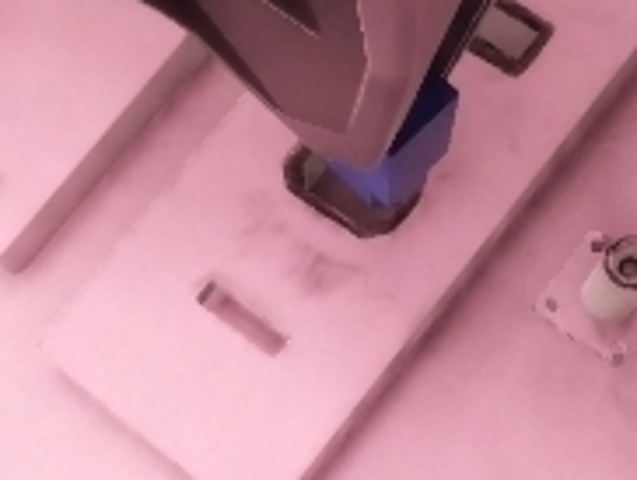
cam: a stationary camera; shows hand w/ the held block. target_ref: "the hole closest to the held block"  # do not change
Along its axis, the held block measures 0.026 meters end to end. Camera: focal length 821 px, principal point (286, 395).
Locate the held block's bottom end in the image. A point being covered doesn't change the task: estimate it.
(366, 165)
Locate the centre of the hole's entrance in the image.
(349, 184)
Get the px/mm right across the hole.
6.0
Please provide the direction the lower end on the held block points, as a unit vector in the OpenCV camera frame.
[0.10, 0.17, 0.98]
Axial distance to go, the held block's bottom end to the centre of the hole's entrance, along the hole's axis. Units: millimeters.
8.5 mm
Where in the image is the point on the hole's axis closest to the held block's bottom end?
(346, 159)
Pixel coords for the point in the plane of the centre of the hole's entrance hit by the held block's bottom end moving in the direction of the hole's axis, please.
(368, 190)
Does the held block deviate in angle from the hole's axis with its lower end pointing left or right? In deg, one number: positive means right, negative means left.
-1
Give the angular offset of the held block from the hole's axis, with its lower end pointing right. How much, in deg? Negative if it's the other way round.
-1
